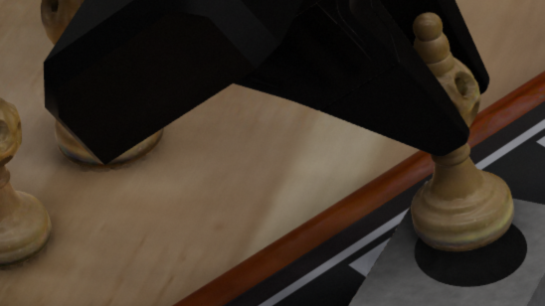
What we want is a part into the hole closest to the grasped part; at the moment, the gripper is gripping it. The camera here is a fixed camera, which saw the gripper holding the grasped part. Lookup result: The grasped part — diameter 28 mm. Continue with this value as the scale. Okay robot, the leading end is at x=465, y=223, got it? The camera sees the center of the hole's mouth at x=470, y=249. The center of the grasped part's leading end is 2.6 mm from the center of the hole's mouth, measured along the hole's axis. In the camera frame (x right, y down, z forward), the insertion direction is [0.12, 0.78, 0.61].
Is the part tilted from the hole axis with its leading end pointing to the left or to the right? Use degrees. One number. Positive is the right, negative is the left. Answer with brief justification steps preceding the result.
Leading end at x=465, y=223
50 mm back along its center line: x=434, y=71
If it were straight, that would be at x=454, y=78
The difference has a component of 18.7 px to the left
At about 3.81 px/mm, that's 18.7 / 3.81 = 4.9 mm
Its tail end leans asin(4.9 / 50) = 6° that way, so its leading end points to the right
Answer: 6
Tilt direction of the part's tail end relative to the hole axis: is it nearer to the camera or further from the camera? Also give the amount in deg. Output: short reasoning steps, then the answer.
If it were straight, the part would be seen about 50° from end-on
It's seen about 55° from end-on
Its tail end leans 55 - 50 = 5° further from the camera, so its leading end points nearer to the camera
Answer: further, 5 degrees
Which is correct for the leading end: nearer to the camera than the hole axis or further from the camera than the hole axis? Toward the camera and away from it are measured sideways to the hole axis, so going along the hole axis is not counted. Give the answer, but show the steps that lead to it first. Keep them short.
Leading end at x=465, y=223, hole at x=470, y=249
Gap along the axis ≈ 2.6 mm
Pushed straight in, it lands at x=465, y=231
Its miss has a component of 18.7 px further from the camera
Scale that way ≈ 2.35 px/mm
Offset = 18.7 / 2.35 = 8.0 mm
Answer: further
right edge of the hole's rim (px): x=527, y=245
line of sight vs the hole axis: 49 degrees
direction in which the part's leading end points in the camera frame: [0.22, 0.82, 0.52]
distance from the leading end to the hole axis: 8.0 mm
